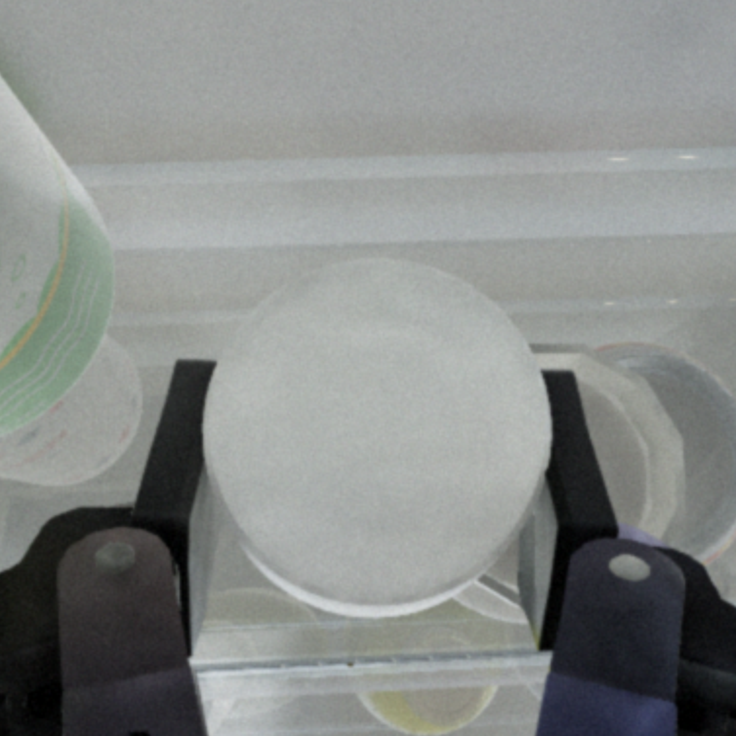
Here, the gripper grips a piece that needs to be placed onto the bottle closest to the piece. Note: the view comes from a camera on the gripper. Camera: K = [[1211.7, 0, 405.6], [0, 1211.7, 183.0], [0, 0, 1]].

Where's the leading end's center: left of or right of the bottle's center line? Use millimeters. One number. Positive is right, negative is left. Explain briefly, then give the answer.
Leading end at (374, 449), bottle at (556, 473)
Gap along the axis ≈ 5.2 mm
Pushed straight on, it lands at (373, 451)
Its miss has a component of 182.5 px left
Scale that way ≈ 6.98 px/mm
Offset = 182.5 / 6.98 = 26.1 mm
Answer: -26.1

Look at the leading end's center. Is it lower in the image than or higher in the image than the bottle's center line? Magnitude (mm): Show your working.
Leading end at (374, 449), bottle at (556, 473)
Gap along the axis ≈ 5.2 mm
Pushed straight on, it lands at (373, 451)
Its miss has a component of 20.9 px up in the image
Scale that way ≈ 7.17 px/mm
Offset = 20.9 / 7.17 = 2.9 mm
Answer: higher, 2.9 mm

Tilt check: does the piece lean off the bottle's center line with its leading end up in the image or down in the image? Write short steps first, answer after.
Leading end at (374, 449)
10 mm back along its center line: (376, 434)
If it were straight, that would be at (377, 442)
The difference has a component of 8.1 px up in the image
At about 7.79 px/mm, that's 8.1 / 7.79 = 1.0 mm
Its back end leans asin(1.0 / 10) = 6° that way, so its leading end points down in the image
Answer: down
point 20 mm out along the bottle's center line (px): (583, 464)
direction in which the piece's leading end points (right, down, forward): [-0.05, 0.39, 0.92]
